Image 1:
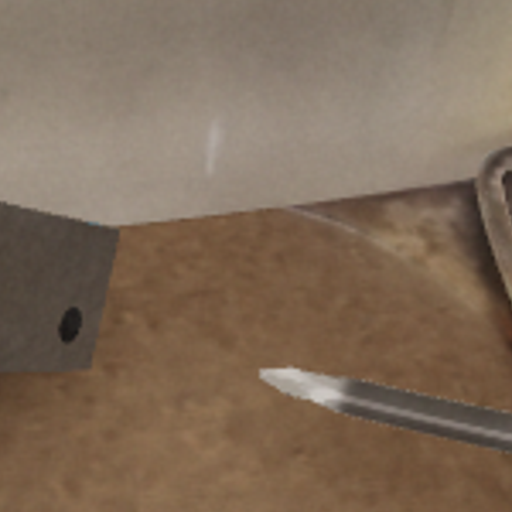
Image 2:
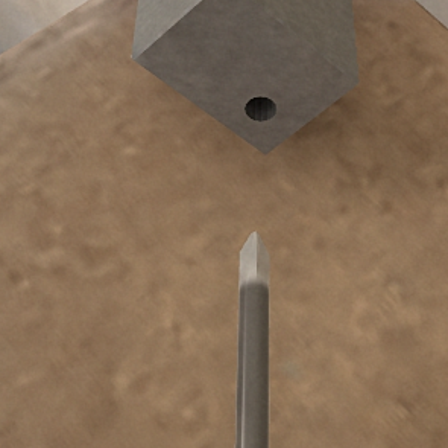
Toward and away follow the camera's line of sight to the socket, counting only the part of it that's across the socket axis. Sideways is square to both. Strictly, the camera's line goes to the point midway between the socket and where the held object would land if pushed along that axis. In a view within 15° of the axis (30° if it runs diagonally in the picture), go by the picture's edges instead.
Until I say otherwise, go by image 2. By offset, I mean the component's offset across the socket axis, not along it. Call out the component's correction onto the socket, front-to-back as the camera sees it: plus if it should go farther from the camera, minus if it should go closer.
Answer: +2 mm

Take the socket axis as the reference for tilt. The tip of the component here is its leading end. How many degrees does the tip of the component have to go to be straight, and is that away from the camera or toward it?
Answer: 2°, away from the camera

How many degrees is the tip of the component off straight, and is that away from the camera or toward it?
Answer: 2°, toward the camera

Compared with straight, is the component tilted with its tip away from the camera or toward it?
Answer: It's tilted with its tip toward the camera.

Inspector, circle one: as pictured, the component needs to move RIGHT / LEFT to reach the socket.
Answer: Right

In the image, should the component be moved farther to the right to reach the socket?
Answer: Yes
